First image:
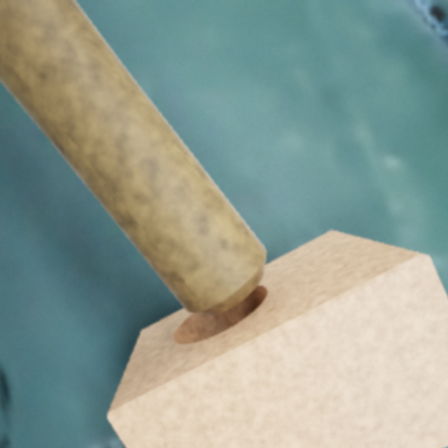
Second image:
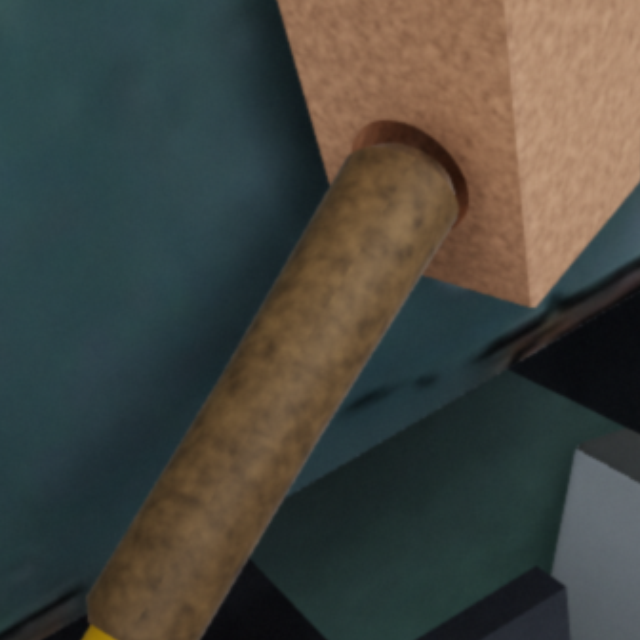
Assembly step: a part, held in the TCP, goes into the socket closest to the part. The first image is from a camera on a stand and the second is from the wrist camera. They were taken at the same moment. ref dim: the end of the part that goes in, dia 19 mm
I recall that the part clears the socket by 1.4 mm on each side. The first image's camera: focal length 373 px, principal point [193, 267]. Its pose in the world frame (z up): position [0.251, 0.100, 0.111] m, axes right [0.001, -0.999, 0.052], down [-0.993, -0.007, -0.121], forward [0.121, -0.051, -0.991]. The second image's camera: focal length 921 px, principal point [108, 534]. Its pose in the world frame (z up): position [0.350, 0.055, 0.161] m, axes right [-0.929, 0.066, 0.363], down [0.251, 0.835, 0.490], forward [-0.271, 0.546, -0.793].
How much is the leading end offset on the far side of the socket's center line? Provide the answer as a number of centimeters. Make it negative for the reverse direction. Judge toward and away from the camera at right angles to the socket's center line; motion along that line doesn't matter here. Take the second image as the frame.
-0.64

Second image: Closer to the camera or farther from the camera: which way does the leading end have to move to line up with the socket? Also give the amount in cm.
0.64 cm farther

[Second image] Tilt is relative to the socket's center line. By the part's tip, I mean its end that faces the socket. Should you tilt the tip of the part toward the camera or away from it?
away

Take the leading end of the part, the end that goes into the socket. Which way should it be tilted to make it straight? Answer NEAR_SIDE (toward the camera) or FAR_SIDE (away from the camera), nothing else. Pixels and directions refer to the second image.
FAR_SIDE

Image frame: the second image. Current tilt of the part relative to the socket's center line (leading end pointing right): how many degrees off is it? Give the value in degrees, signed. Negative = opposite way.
-10
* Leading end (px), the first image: [233, 289]
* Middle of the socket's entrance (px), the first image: [219, 312]
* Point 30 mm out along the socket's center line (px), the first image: [146, 182]
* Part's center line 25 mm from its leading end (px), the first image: [150, 185]
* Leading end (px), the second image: [408, 175]
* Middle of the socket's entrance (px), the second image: [408, 179]
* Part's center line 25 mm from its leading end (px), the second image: [327, 312]
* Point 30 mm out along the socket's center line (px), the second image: [290, 312]
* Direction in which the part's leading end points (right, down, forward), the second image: [0.52, -0.85, 0.08]
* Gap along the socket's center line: 0.40 cm
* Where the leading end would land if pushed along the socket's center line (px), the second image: [424, 157]
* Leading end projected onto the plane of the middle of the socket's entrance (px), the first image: [243, 307]
